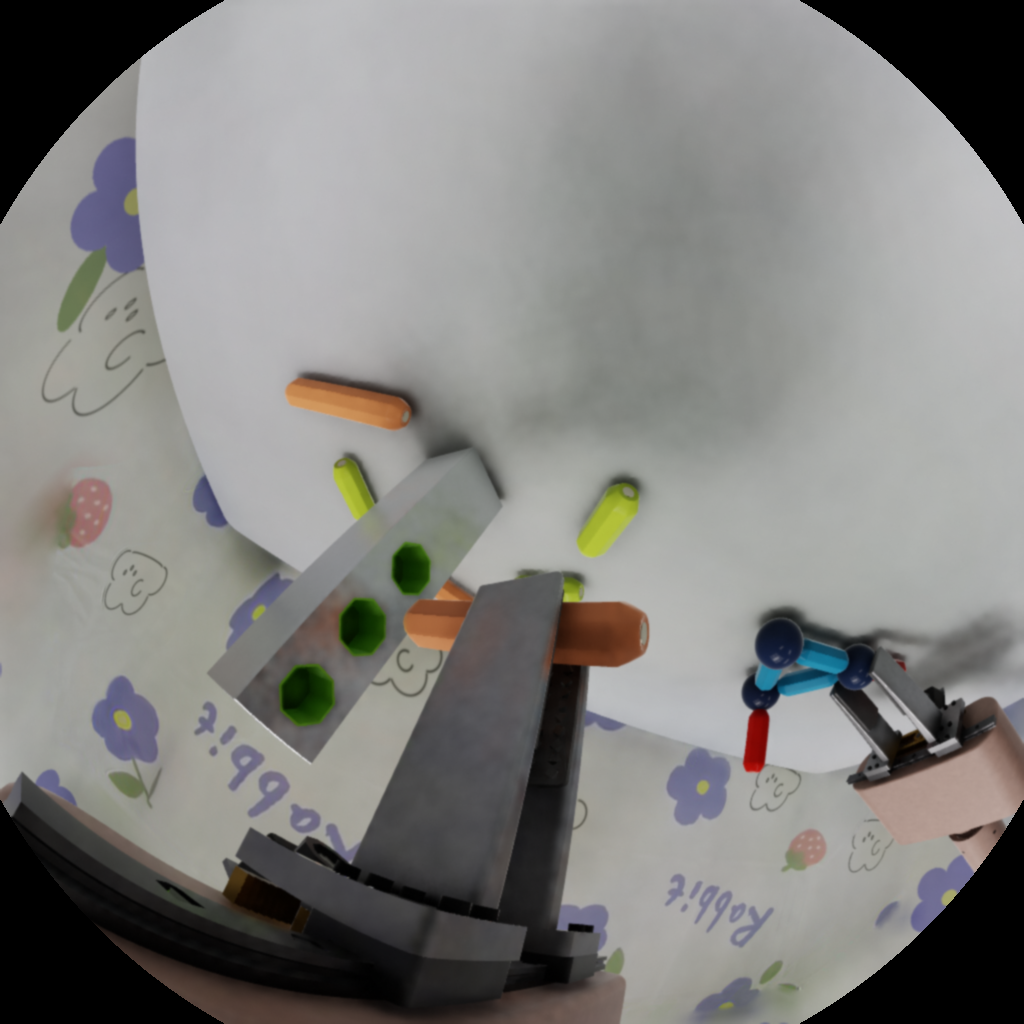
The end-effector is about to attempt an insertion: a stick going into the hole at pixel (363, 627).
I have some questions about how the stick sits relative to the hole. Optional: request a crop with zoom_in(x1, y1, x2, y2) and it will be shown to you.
zoom_in(320, 530, 520, 730)
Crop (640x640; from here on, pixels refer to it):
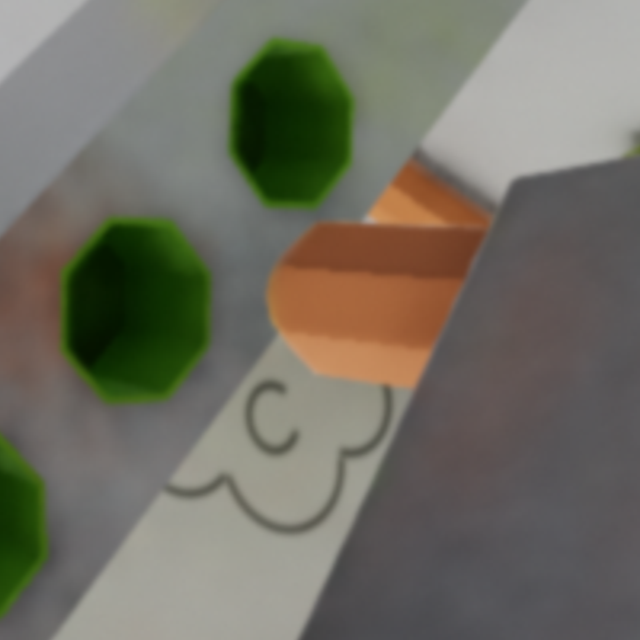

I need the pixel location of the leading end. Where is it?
(301, 293)

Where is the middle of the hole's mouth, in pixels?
(138, 310)

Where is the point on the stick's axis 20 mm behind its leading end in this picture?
(429, 305)

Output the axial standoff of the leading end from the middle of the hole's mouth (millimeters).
13.9 mm

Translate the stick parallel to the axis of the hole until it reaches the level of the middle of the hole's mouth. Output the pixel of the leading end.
(225, 284)

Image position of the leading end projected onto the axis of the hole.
(212, 323)

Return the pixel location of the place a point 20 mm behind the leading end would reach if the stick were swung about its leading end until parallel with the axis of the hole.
(429, 306)

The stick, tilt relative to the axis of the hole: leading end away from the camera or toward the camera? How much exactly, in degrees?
0°

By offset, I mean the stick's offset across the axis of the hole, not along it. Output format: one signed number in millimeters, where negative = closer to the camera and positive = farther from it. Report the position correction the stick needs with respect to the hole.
-12.8

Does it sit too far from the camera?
Yes.

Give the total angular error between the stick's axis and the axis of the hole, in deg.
0°
